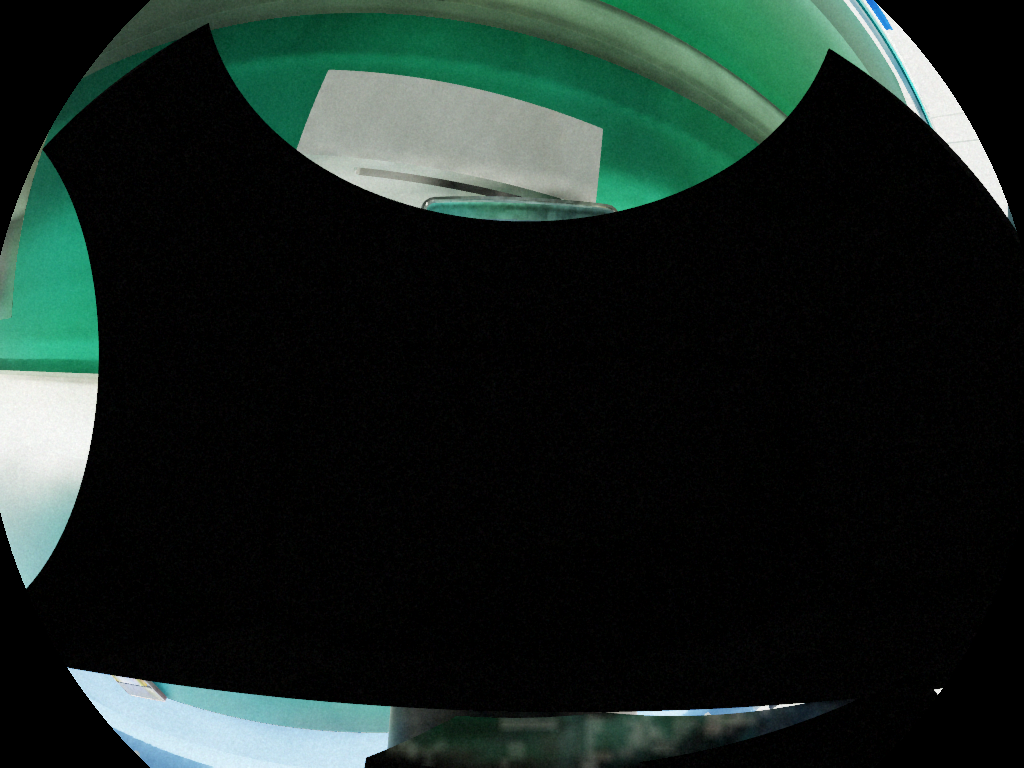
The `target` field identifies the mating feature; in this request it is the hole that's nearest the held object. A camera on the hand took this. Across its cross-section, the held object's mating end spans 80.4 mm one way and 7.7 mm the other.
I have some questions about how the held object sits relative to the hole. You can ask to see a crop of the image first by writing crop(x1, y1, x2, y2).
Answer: crop(300, 0, 840, 540)
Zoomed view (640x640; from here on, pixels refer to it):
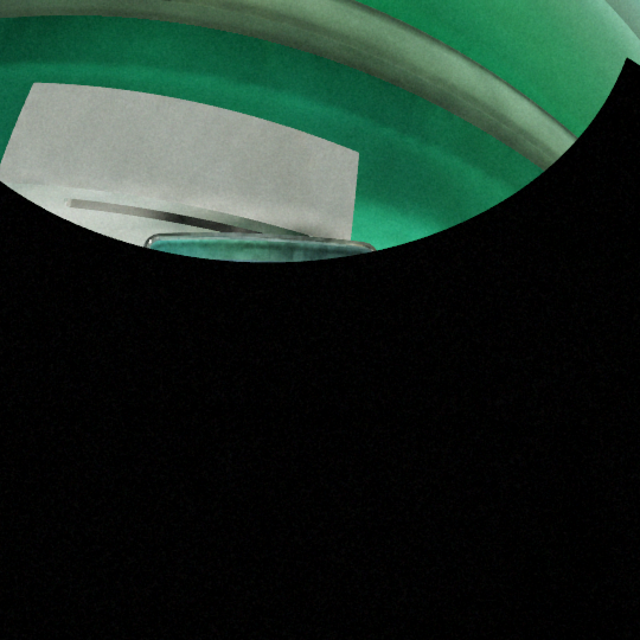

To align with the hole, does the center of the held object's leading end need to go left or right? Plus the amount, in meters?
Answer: Left, 0.0314 m

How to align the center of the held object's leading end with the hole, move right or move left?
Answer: Left

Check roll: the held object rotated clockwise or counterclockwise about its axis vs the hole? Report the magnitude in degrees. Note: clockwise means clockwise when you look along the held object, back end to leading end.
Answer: Counterclockwise, 16°

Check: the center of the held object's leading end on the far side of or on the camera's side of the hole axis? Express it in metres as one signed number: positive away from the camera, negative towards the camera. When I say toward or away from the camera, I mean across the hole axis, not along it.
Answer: -0.0090

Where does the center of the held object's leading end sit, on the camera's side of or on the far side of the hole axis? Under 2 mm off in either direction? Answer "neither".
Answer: Camera's side

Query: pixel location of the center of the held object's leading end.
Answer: (262, 236)

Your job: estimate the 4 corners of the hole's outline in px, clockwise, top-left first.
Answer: (63, 197), (284, 238), (276, 245), (66, 207)

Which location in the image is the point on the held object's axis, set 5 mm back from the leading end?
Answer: (261, 249)

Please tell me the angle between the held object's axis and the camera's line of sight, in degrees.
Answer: 68°

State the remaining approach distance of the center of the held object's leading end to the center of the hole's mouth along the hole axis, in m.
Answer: 0.0054 m

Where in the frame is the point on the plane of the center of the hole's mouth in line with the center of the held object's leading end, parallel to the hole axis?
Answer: (264, 222)

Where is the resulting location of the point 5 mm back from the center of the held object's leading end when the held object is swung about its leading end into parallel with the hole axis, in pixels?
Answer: (260, 249)
